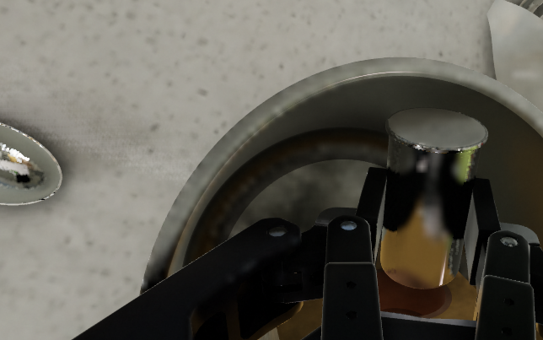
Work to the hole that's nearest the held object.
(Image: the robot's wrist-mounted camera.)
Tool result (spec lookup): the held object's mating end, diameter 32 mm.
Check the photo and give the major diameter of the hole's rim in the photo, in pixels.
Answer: 84 px
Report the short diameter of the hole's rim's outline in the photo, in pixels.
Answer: 46 px
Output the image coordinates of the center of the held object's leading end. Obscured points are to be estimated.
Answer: [419, 262]
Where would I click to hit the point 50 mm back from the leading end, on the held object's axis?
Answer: [433, 152]
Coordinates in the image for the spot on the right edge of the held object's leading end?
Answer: [458, 267]
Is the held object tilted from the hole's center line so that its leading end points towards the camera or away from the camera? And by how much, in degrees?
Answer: away, 11.9°
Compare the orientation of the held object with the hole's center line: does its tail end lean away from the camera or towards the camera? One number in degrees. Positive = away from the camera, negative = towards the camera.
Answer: -11.9
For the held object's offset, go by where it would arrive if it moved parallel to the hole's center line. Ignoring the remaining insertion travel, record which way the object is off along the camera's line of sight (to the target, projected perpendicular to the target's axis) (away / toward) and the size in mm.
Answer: Away, 8.3 mm
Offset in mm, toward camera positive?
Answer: -8.3 mm
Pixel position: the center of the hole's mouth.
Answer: [404, 291]
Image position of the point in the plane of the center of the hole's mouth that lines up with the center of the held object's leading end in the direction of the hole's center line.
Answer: [417, 281]
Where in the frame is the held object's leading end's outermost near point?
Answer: [416, 290]
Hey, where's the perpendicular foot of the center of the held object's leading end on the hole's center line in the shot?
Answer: [406, 271]
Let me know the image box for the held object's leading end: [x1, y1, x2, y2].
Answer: [380, 238, 458, 290]
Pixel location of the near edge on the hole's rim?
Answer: [400, 316]
